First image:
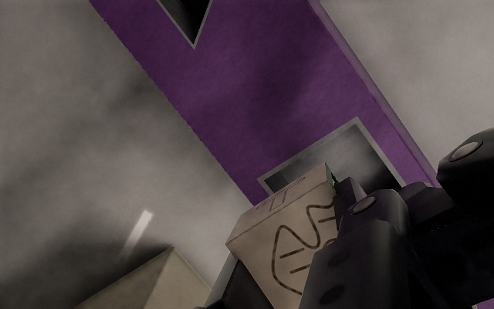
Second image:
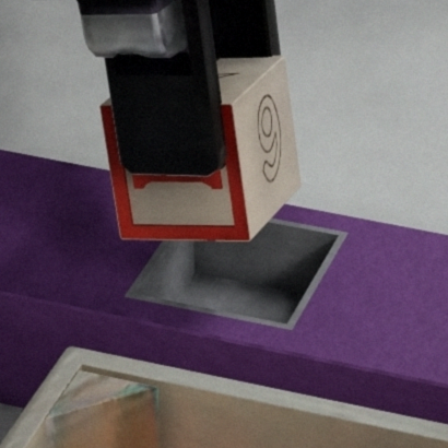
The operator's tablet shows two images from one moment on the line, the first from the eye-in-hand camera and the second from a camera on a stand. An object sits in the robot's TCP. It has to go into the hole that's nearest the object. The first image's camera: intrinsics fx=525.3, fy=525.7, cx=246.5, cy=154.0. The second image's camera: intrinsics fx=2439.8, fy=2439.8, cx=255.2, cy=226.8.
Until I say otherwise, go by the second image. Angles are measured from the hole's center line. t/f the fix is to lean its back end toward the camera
true
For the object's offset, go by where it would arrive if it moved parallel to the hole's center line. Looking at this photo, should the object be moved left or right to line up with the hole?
It should be moved right.
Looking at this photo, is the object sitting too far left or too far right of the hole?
It's sitting too far left.
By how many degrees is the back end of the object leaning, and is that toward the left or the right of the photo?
7.3°, toward the left.
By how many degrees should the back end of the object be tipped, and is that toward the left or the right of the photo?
7.3°, toward the right.
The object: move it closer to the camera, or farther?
Farther
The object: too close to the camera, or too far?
Too close
